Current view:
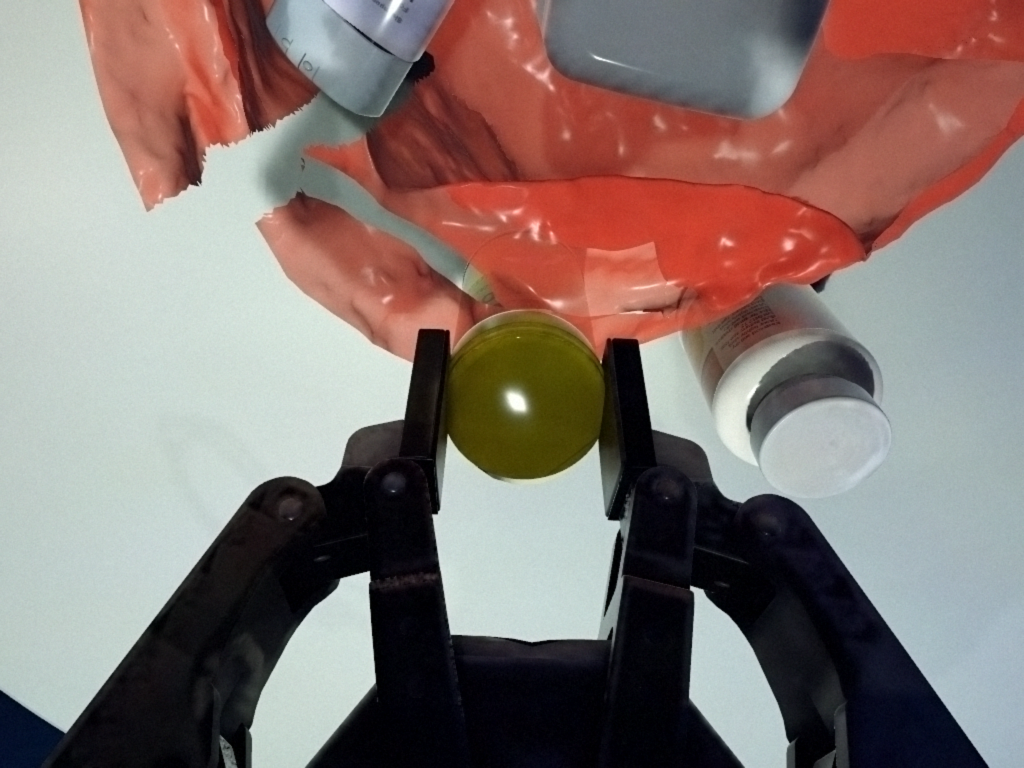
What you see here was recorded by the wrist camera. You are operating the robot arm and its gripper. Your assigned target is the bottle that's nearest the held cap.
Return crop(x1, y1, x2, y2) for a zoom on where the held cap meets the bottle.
crop(350, 100, 840, 590)
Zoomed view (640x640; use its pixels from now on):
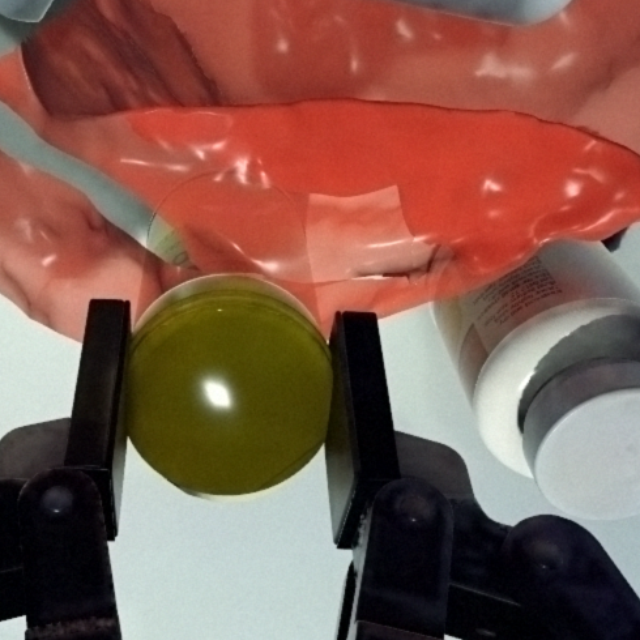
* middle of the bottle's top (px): (228, 440)
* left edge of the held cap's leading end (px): (124, 373)
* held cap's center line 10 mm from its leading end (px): (227, 393)
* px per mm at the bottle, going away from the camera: 3.7
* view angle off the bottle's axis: 37.2°
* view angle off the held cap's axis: 24.8°
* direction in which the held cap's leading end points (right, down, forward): [-0.01, -0.42, 0.91]

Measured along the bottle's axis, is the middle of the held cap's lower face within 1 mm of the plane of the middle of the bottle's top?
no
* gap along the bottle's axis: 9.4 mm
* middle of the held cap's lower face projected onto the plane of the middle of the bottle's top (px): (226, 345)

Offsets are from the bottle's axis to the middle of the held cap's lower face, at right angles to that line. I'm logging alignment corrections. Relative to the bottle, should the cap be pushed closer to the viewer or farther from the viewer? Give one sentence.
It should be pushed farther from the viewer.

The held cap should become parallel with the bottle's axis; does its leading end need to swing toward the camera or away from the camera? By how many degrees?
7.9° toward
